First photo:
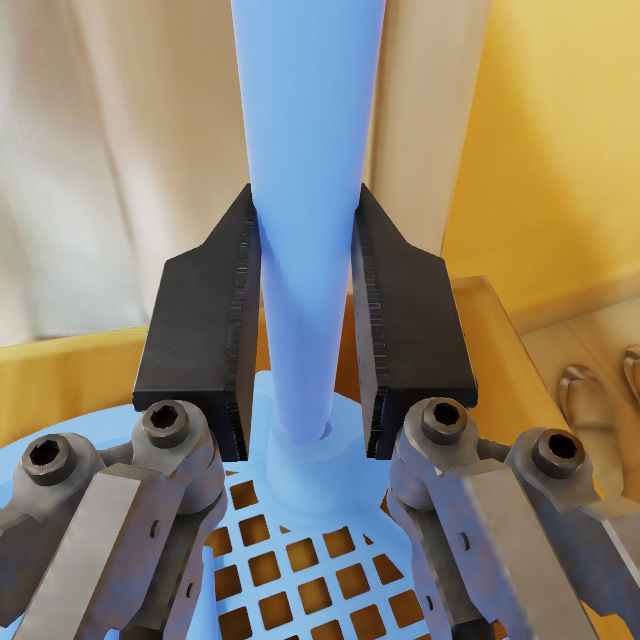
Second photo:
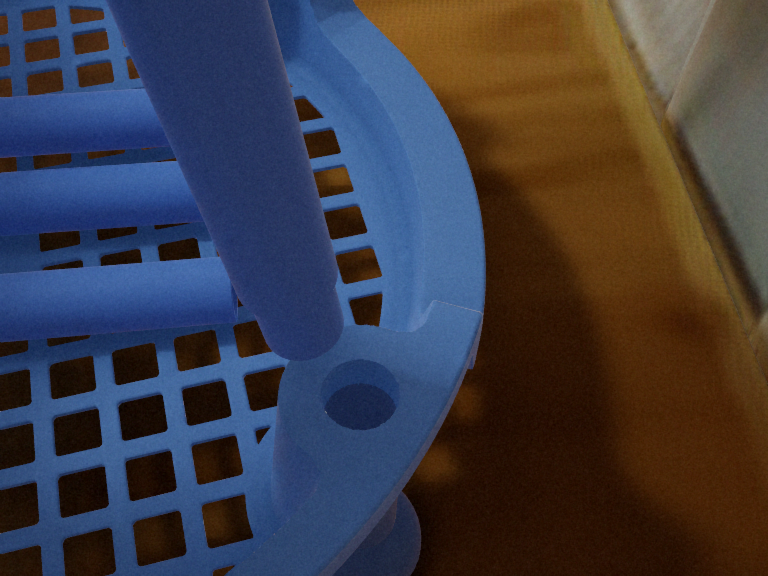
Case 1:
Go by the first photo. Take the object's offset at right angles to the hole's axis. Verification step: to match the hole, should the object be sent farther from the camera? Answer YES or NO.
YES
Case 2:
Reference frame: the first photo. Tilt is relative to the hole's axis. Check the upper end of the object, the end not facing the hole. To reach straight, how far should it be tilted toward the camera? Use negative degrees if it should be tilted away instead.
-8°
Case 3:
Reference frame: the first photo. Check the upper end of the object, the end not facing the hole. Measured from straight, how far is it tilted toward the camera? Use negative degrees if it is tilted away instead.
8°
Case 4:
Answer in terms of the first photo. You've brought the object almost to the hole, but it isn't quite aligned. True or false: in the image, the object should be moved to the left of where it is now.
False
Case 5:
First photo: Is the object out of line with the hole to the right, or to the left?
left
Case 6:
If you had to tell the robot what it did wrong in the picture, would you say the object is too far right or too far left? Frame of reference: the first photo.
I'd say it's too far left.
